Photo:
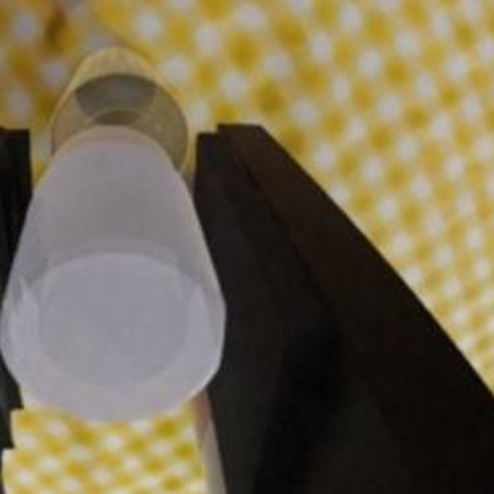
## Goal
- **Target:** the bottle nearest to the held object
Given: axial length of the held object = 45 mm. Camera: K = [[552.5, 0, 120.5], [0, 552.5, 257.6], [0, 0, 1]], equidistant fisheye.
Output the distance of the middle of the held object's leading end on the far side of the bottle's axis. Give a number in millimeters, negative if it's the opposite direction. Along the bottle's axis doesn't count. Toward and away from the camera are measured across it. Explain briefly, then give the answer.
Leading end at (110, 189), bottle at (120, 153)
Gap along the axis ≈ 15.3 mm
Pushed straight on, it lands at (110, 165)
Its miss has a component of 11.8 px to the far side
Scale that way ≈ 4.79 px/mm
Offset = 11.8 / 4.79 = 2.5 mm
=> +2.5
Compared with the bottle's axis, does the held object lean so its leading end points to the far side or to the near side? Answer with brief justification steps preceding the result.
Leading end at (110, 189)
30 mm back along its center line: (112, 275)
If it were straight, that would be at (111, 266)
The difference has a component of 9.0 px to the far side
At about 7.09 px/mm, that's 9.0 / 7.09 = 1.3 mm
Its back end leans asin(1.3 / 30) = 2° that way, so its leading end points to the near side
=> Near side
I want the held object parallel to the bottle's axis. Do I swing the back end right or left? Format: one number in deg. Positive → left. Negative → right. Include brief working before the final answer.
Leading end at (110, 189)
30 mm back along its center line: (112, 275)
If it were straight, that would be at (111, 266)
The difference has a component of 0.0 px left
At about 7.96 px/mm, that's 0.0 / 7.96 = 0.0 mm
Its back end leans asin(0.0 / 30) = 0° that way
=> 0
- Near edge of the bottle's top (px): (118, 108)
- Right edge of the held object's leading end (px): (176, 186)
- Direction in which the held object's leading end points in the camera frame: [-0.02, -0.47, 0.88]
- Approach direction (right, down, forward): [-0.02, -0.43, 0.90]
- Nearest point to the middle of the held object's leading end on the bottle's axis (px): (122, 175)
